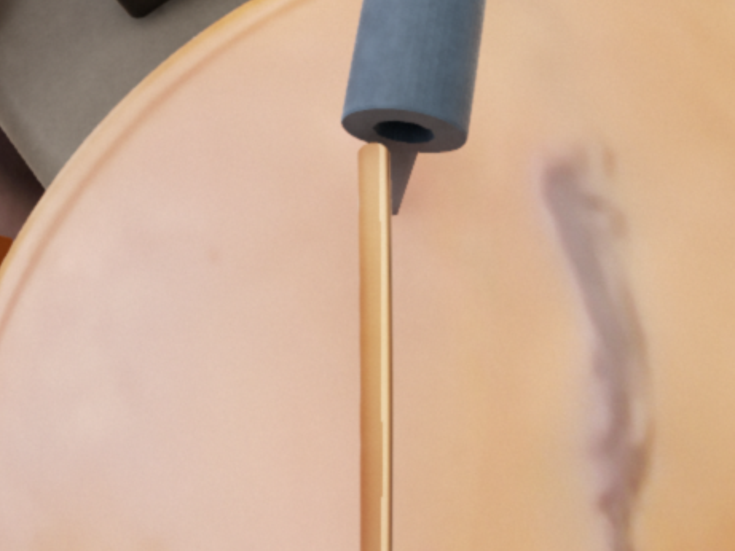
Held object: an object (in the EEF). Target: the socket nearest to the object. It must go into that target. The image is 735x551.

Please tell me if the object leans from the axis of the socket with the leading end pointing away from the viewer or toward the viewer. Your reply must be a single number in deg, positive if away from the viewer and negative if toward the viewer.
11

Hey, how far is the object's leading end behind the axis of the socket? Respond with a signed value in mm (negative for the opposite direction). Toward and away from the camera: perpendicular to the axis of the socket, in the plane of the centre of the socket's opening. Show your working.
Leading end at (373, 148), socket at (403, 132)
Gap along the axis ≈ 1.8 mm
Pushed straight in, it lands at (374, 139)
Its miss has a component of 11.5 px away from the viewer
Scale that way ≈ 1.85 px/mm
Offset = 11.5 / 1.85 = 6.2 mm
So: 6.2

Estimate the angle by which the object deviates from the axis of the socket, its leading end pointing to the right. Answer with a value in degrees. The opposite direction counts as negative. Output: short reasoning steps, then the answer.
Leading end at (373, 148)
50 mm back along its center line: (376, 420)
If it were straight, that would be at (332, 416)
The difference has a component of 42.6 px to the right
At about 5.84 px/mm, that's 42.6 / 5.84 = 7.3 mm
Its tail end leans asin(7.3 / 50) = 8° that way, so its leading end points to the left
So: -8

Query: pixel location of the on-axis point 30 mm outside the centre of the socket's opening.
(378, 297)
